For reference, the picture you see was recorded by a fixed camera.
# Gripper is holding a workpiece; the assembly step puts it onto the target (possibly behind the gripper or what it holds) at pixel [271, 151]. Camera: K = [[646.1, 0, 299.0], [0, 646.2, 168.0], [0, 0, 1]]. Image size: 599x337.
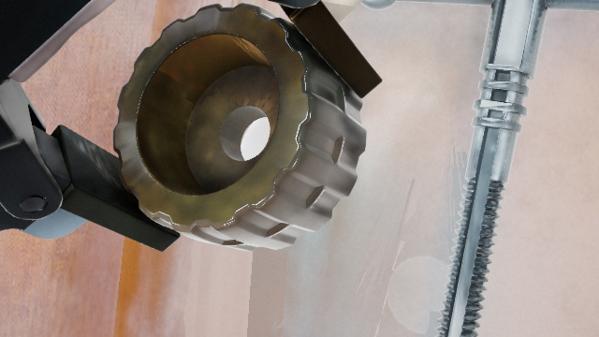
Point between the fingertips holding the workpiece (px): (264, 154)
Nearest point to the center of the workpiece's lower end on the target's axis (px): (257, 146)
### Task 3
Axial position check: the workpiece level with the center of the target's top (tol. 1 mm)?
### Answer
No
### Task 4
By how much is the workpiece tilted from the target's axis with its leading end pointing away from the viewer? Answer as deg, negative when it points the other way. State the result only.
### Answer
-3
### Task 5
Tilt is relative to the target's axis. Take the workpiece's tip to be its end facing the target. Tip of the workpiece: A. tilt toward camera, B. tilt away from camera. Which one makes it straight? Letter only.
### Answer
B
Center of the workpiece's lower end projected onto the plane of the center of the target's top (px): (279, 148)
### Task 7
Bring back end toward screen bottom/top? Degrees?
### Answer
Toward screen bottom, 4°
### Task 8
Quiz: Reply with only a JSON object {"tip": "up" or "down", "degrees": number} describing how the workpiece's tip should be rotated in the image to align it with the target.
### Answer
{"tip": "up", "degrees": 4}
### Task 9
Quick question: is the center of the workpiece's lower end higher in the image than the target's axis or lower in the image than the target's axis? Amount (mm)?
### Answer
Higher, 1.5 mm
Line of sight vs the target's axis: 27 degrees
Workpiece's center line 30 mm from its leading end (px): (207, 114)
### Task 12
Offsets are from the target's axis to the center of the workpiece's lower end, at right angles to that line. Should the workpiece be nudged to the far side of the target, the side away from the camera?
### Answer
Yes
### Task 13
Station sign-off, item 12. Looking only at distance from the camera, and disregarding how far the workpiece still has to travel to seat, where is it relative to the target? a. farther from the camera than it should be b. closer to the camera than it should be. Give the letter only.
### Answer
b
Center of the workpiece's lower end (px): (265, 143)
